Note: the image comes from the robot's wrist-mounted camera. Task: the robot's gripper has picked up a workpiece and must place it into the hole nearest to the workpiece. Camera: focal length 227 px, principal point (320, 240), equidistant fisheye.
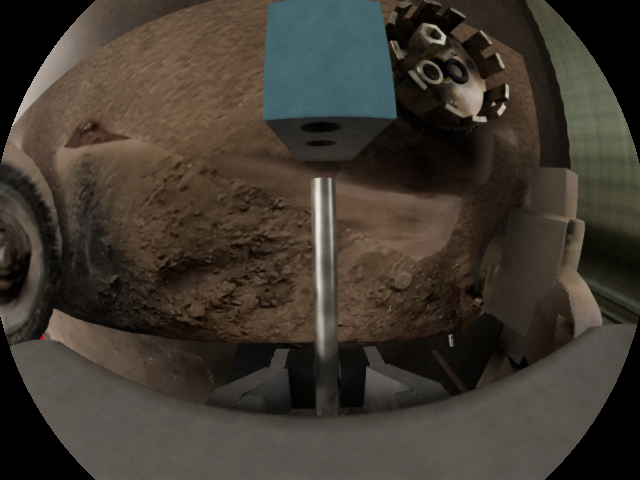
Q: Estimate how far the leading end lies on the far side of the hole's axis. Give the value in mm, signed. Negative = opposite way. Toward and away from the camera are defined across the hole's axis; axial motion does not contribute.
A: -0.3

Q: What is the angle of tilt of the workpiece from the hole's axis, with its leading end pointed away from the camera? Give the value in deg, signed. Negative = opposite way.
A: 14

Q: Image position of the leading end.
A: (322, 180)

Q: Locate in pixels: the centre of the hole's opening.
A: (320, 127)

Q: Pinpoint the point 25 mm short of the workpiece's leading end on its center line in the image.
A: (324, 251)

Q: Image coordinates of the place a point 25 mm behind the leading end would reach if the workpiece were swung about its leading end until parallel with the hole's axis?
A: (324, 249)

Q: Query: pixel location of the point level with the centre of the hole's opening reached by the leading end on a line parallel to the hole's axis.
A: (321, 127)

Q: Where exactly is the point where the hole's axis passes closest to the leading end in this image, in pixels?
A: (322, 180)
